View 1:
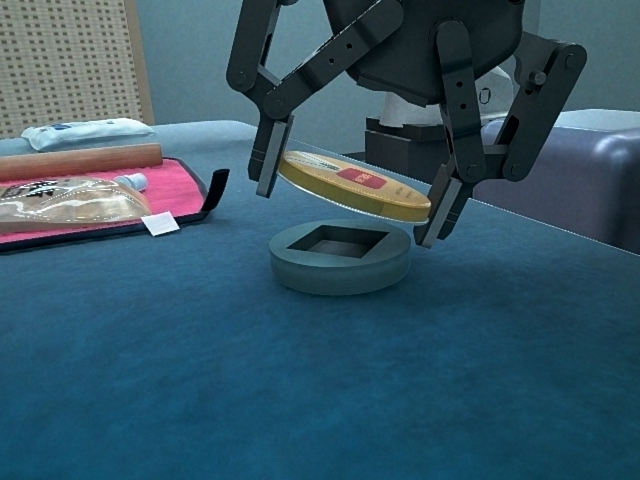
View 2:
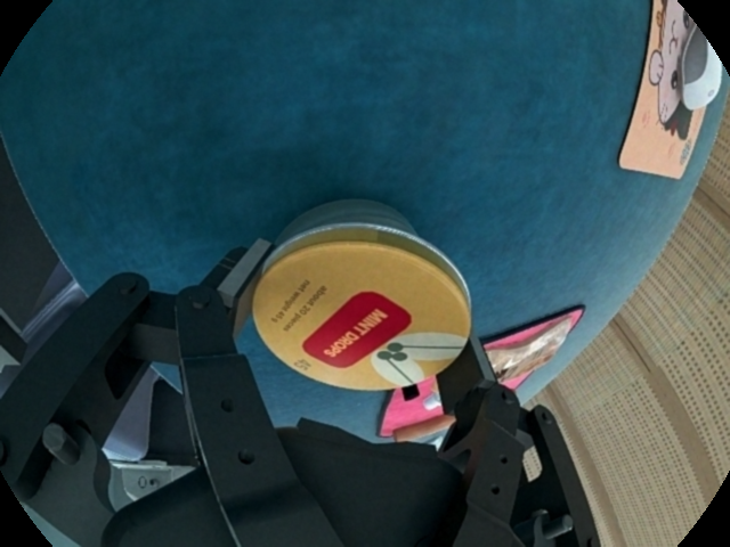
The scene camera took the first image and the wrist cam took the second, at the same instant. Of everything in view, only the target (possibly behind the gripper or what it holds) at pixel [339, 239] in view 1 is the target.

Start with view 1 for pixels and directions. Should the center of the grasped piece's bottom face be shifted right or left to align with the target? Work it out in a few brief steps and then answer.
Leading end at [351, 193], target at [339, 239]
Gap along the axis ≈ 26.8 mm
Pushed straight on, it lands at [353, 245]
Its miss has a component of 13.7 px right
Scale that way ≈ 1.95 px/mm
Offset = 13.7 / 1.95 = 7.0 mm
Answer: left

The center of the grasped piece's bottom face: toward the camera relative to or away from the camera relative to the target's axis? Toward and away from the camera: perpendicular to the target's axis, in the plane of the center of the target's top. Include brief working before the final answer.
View 1: leading end at [351, 193], target at [339, 239]
View 2: leading end at [360, 319], target at [351, 286]
Let g be the gap along the axis, d the offset away from view 1's camera, and s the offset to the right in view 1
s ≈ 7.0 mm
In view 1 it looks 22.1 mm out along the axis: 0.94 g + 0.33 d = 22.1
In view 2 it looks -0.4 mm across the axis (right is positive): -0.57 d - 0.82 s = -0.4
Solving: g = 26.8 mm, d = -9.4 mm
Answer: toward

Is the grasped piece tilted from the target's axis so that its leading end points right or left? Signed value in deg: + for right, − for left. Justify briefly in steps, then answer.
Leading end at [351, 193]
10 mm back along its center line: [358, 174]
If it were straight, that would be at [351, 173]
The difference has a component of 7.3 px right
At about 2.08 px/mm, that's 7.3 / 2.08 = 3.5 mm
Its tail end leans asin(3.5 / 10) = 20° that way, so its leading end points left
Answer: -20

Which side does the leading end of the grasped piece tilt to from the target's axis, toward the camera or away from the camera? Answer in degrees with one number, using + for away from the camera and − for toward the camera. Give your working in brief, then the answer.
If it were straight, the grasped piece would be seen about 76° from end-on
It's seen about 79° from end-on
Its tail end leans 79 - 76 = 3° away from the camera, so its leading end points toward the camera
Answer: -3

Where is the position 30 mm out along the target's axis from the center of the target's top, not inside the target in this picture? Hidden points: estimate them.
[337, 183]

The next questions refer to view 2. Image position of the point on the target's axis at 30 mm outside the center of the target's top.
[369, 341]

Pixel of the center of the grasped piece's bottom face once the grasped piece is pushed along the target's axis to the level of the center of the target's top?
[345, 269]
